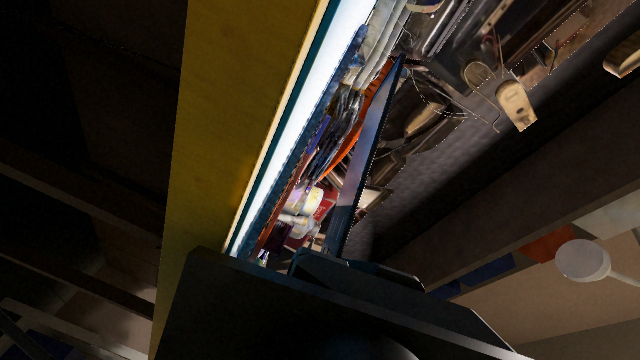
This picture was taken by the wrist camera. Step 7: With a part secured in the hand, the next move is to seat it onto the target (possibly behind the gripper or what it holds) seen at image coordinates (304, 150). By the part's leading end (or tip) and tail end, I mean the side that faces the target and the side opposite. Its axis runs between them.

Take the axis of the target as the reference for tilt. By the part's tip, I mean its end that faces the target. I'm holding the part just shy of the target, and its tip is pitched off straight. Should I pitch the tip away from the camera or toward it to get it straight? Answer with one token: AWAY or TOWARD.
TOWARD
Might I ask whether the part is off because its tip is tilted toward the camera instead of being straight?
No
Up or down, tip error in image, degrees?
Down 9°
